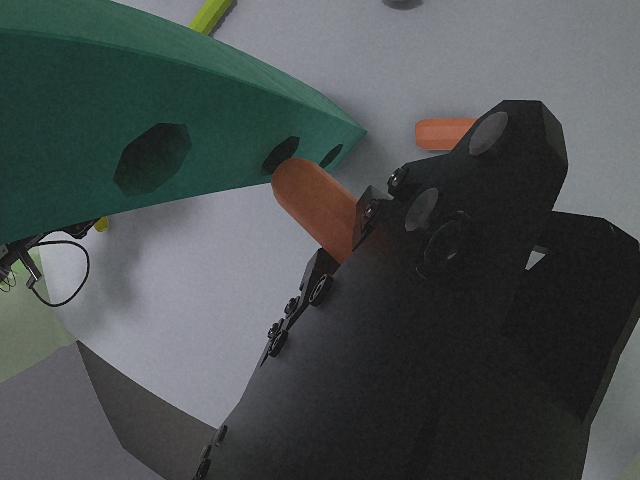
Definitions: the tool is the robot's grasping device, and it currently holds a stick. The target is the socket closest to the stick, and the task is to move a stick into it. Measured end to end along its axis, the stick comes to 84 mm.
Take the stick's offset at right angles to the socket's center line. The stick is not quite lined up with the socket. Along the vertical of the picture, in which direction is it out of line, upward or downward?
Downward
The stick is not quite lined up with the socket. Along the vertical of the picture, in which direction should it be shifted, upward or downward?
Upward
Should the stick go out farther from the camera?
Yes
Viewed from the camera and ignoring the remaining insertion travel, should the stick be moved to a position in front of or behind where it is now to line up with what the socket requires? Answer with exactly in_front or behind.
behind
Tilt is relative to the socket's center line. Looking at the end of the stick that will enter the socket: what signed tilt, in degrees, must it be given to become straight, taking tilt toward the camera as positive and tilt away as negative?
11°
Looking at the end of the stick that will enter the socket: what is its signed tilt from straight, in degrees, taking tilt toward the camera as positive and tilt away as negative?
-11°
